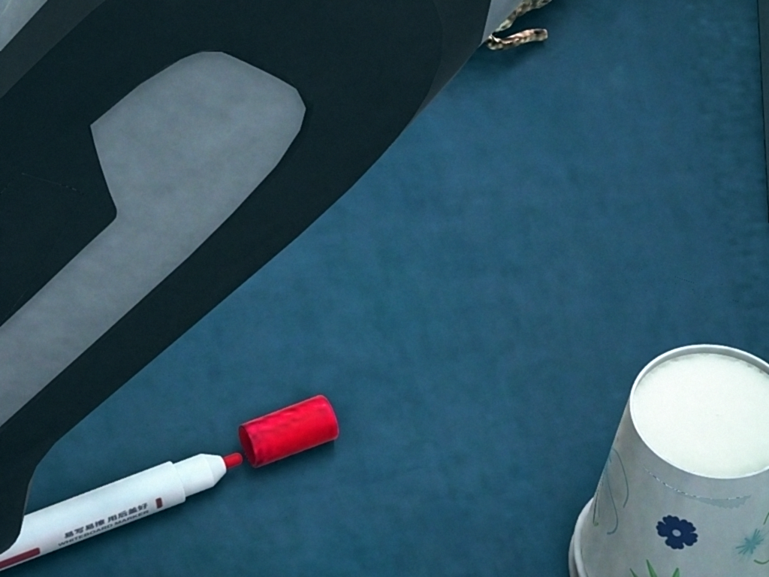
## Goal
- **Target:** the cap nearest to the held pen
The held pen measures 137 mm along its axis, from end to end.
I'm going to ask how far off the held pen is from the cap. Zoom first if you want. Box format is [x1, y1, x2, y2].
[150, 400, 270, 520]
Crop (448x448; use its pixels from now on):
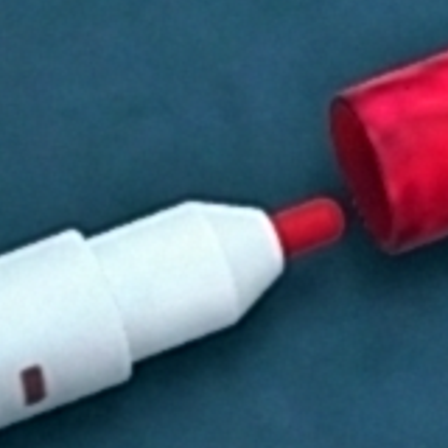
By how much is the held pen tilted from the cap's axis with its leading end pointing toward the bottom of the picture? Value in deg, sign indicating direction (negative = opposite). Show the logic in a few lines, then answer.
Leading end at [340, 214]
20 mm back along its center line: [140, 289]
If it were straight, that would be at [139, 289]
The difference has a component of 0.3 px toward the bottom of the picture
At about 11.0 px/mm, that's 0.3 / 11.0 = 0.0 mm
Its back end leans asin(0.0 / 20) = 0° that way
Answer: 0
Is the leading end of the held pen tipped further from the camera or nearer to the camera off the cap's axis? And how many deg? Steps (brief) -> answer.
Leading end at [340, 214]
20 mm back along its center line: [140, 289]
If it were straight, that would be at [139, 289]
The difference has a component of 0.5 px nearer to the camera
At about 2.31 px/mm, that's 0.5 / 2.31 = 0.2 mm
Its back end leans asin(0.2 / 20) = 1° that way, so its leading end points further from the camera
Answer: Further, 1°
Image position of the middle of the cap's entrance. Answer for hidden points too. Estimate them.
[362, 175]
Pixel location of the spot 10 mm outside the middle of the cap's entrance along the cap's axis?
[262, 212]
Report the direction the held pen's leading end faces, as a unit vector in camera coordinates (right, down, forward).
[0.89, -0.32, 0.32]
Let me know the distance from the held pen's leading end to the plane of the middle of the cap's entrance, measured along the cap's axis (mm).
3.1 mm
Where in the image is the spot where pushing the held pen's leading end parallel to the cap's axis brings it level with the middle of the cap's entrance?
[372, 202]
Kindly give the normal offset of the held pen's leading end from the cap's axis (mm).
2.6 mm
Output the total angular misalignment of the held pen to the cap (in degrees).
1°
